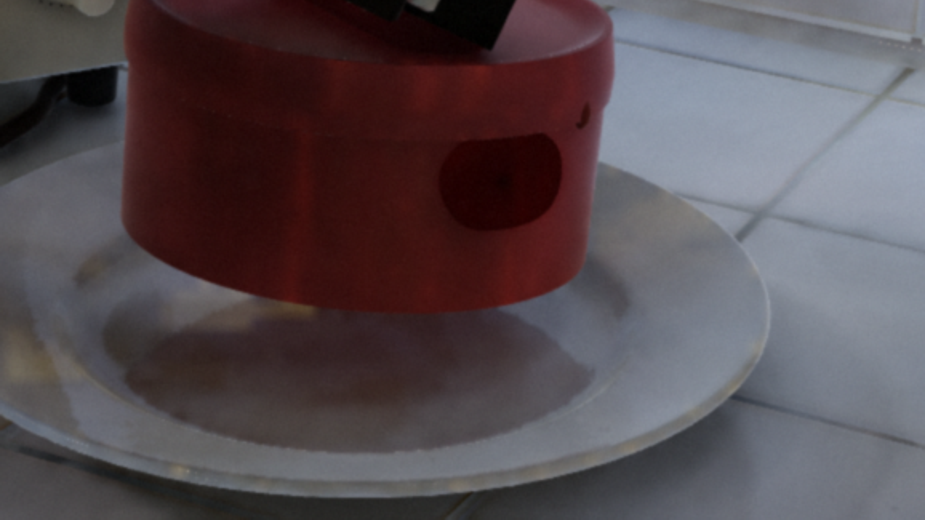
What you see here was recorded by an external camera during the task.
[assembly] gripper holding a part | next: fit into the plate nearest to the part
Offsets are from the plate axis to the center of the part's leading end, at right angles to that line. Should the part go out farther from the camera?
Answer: No
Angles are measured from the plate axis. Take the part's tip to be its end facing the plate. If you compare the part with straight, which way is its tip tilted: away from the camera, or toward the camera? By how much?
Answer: Toward the camera, 5 degrees
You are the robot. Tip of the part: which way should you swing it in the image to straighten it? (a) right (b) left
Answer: a
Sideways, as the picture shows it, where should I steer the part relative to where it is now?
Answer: Further left
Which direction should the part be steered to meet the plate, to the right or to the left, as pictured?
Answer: It should be steered to the left.
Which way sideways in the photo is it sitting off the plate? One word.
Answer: right
